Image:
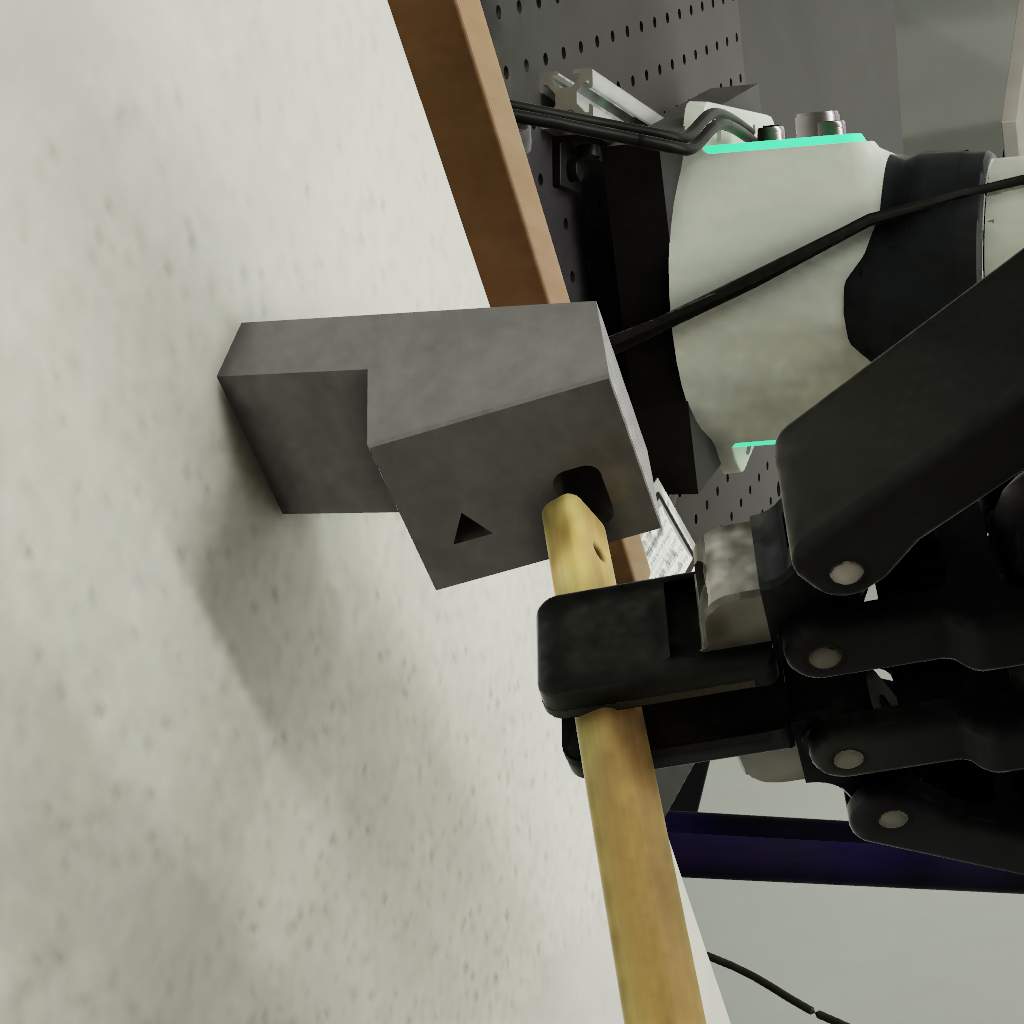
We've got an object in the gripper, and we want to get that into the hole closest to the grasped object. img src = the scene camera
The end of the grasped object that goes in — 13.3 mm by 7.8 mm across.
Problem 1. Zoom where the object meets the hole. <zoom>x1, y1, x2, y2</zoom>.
<zoom>510, 440, 660, 590</zoom>
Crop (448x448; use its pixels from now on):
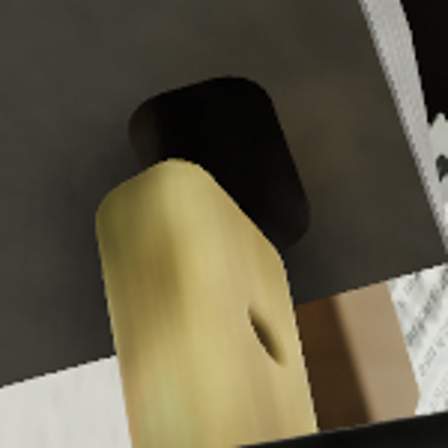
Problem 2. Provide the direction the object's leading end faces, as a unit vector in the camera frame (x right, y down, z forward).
[-0.10, -0.67, 0.74]
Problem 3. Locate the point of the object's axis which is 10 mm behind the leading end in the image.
(205, 331)
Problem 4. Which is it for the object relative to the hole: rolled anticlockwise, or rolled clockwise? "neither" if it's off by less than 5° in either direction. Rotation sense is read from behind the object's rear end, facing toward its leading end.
anticlockwise
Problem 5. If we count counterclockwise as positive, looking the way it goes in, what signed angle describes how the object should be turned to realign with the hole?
-16°
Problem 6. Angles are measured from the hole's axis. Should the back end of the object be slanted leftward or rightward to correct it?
It should be slanted leftward.
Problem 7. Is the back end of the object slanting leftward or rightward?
It slants rightward.
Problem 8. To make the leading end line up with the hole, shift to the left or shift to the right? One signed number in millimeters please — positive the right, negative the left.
2.5
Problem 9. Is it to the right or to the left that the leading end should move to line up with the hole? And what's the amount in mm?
2.5 mm right
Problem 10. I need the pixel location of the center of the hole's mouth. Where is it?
(220, 173)
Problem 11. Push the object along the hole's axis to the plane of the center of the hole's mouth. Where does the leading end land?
(182, 200)
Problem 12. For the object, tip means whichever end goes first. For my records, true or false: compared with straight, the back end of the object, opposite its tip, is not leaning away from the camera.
False
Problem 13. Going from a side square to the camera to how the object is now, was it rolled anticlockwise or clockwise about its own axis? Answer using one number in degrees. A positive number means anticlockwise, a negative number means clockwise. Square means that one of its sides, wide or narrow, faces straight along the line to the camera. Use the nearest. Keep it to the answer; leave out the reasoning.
24
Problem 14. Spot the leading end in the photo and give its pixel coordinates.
(185, 219)
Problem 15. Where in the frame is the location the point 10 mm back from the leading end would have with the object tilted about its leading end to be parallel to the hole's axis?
(199, 326)
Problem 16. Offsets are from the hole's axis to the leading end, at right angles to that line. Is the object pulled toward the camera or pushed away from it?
pushed
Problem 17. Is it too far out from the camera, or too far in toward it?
Too far out from the camera, 1.7 mm.
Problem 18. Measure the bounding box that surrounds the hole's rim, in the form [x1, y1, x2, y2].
[129, 76, 310, 267]
